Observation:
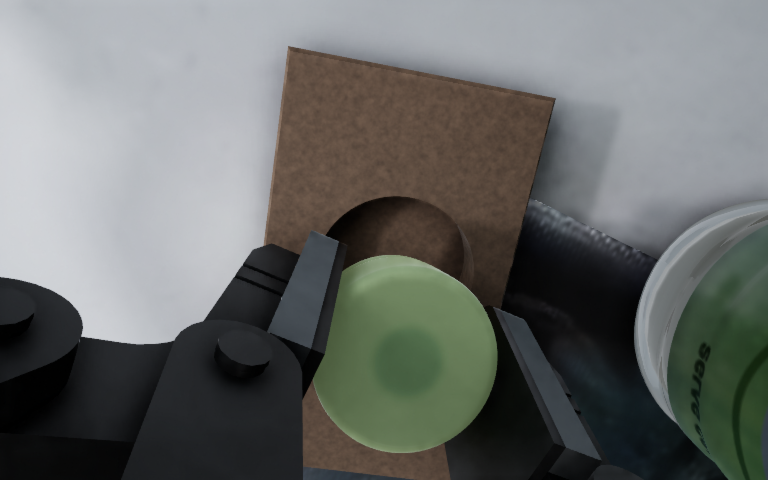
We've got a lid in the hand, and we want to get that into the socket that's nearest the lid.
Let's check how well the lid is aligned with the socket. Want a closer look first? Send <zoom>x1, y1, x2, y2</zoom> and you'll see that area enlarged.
<zoom>220, 150, 540, 470</zoom>
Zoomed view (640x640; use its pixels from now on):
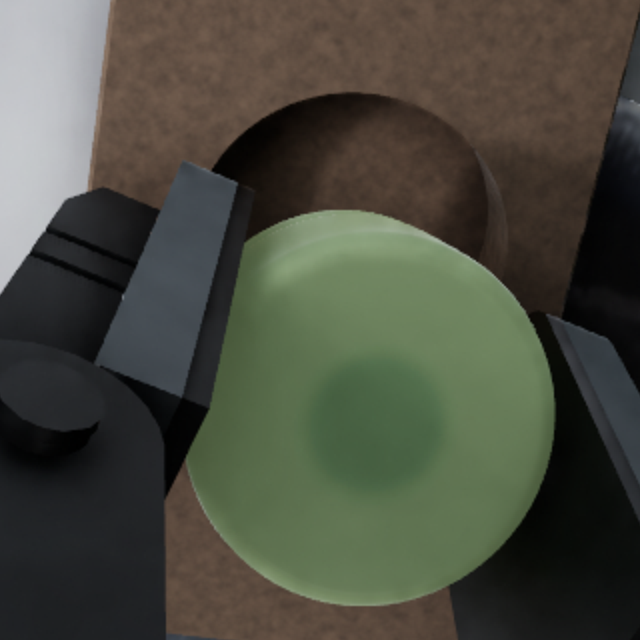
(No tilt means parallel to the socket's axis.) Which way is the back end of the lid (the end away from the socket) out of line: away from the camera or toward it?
Toward it
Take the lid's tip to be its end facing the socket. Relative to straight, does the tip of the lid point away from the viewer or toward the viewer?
away
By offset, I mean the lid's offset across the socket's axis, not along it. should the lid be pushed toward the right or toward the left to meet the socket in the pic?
toward the right
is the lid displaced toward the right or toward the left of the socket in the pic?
toward the left
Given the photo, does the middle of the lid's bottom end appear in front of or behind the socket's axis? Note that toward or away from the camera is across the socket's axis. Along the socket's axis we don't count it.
behind
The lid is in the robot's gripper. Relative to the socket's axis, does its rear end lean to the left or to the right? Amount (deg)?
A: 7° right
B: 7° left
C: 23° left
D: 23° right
A
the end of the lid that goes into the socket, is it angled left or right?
left
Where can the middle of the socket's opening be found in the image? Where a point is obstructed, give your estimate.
(349, 249)
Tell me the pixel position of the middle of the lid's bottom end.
(340, 368)
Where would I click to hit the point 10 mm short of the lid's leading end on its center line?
(358, 397)
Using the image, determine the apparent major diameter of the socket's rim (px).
319
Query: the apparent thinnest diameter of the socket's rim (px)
298
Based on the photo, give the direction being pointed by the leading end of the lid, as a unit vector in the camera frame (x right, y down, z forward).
[-0.14, -0.05, 0.99]
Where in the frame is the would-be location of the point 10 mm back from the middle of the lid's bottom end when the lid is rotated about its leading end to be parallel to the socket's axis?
(347, 424)
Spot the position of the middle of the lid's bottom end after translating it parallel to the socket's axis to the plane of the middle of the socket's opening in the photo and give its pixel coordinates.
(329, 289)
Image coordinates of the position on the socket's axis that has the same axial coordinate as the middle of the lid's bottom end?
(364, 321)
